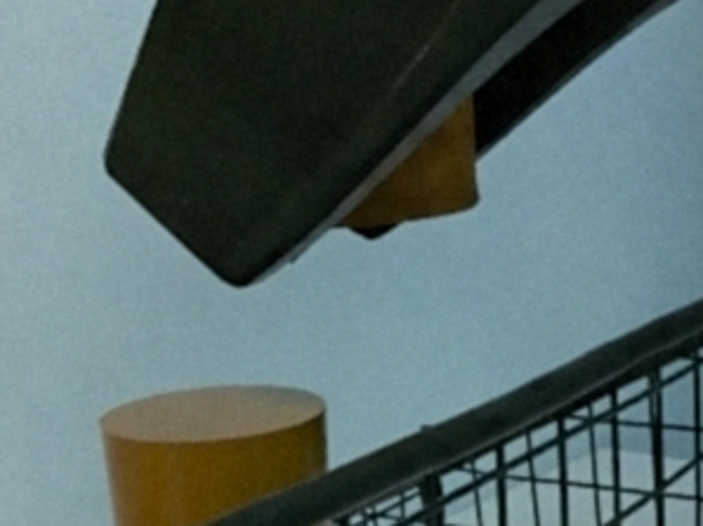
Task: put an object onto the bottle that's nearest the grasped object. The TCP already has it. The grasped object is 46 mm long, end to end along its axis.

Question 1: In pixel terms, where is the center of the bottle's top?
(212, 410)
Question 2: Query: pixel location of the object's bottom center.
(342, 212)
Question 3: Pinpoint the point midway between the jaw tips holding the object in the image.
(249, 193)
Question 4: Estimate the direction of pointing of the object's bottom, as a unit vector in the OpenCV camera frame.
[0.06, 0.97, 0.25]
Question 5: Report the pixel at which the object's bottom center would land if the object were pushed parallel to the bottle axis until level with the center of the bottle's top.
(353, 389)
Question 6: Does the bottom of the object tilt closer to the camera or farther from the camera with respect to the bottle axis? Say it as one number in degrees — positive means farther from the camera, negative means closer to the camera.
1
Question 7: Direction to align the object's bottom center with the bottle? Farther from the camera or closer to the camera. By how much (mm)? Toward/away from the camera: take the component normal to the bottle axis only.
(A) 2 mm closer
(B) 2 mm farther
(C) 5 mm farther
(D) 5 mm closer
D
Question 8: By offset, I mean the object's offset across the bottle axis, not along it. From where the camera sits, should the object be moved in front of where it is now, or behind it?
in front
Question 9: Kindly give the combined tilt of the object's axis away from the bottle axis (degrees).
1°
